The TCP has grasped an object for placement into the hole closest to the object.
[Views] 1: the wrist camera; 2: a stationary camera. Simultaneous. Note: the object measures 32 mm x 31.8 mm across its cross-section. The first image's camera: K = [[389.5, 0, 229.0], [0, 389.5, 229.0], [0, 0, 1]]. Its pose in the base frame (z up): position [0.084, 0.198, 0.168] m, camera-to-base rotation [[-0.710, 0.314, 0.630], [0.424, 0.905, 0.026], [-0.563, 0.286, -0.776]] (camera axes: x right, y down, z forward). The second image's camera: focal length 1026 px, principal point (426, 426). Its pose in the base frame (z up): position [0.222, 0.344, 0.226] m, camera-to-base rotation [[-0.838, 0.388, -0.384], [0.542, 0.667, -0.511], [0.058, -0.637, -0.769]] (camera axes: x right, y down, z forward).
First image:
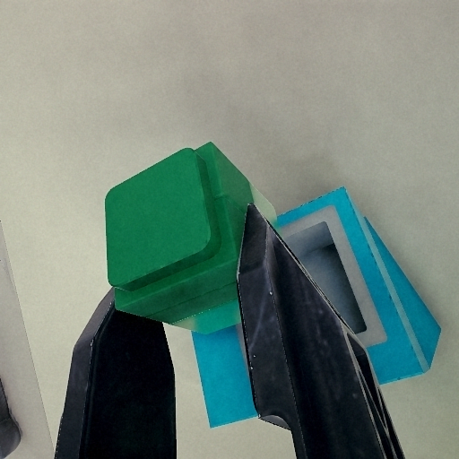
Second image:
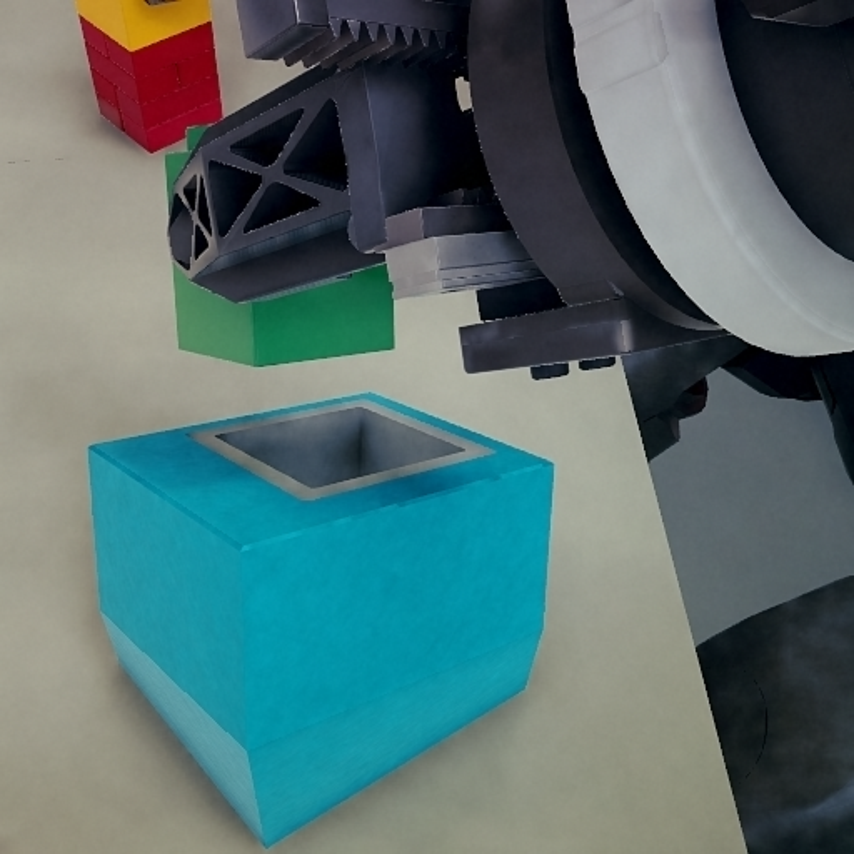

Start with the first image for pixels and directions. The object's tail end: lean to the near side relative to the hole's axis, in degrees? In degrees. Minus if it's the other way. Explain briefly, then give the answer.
Leading end at (240, 269)
30 mm back along its center line: (184, 235)
If it were straight, that would be at (184, 247)
The difference has a component of 4.1 px to the far side
At about 3.23 px/mm, that's 4.1 / 3.23 = 1.3 mm
Its tail end leans asin(1.3 / 30) = 2° that way, so its leading end points to the near side
=> -2

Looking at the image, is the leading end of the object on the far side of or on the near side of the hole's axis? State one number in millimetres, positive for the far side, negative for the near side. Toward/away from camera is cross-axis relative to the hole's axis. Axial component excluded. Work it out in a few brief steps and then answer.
The first image: leading end at (240, 269), hole at (291, 291)
The second image: leading end at (285, 349), hole at (339, 442)
Let g be the gap along the axis, d the offset away from the first image's camera, and s the offset downward in the first image
s ≈ -0.7 mm
In the first image it looks 17.0 mm out along the axis: 0.36 g + 0.93 d + 0.01 s = 17.0
In the second image it looks 18.6 mm out along the axis: 0.95 g + 0.03 d - 0.32 s = 18.6
Solving: g = 19.0 mm, d = 10.9 mm
=> 10.9

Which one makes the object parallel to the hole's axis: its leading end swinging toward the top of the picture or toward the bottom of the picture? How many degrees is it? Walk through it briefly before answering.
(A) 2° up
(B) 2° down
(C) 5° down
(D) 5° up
Leading end at (240, 269)
30 mm back along its center line: (184, 235)
If it were straight, that would be at (184, 247)
The difference has a component of 10.8 px toward the top of the picture
At about 4.1 px/mm, that's 10.8 / 4.1 = 2.6 mm
Its tail end leans asin(2.6 / 30) = 5° that way, so its leading end points toward the bottom of the picture
=> D
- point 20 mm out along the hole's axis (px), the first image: (268, 282)
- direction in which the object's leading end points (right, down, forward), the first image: [0.47, 0.36, 0.80]
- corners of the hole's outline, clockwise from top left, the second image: (212, 435), (360, 406), (468, 450), (312, 489)
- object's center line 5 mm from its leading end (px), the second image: (284, 324)
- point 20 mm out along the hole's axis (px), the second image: (339, 347)
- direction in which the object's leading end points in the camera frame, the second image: [0.01, 0.98, 0.22]
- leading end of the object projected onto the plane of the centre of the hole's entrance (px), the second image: (286, 440)
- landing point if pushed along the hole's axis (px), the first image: (264, 279)
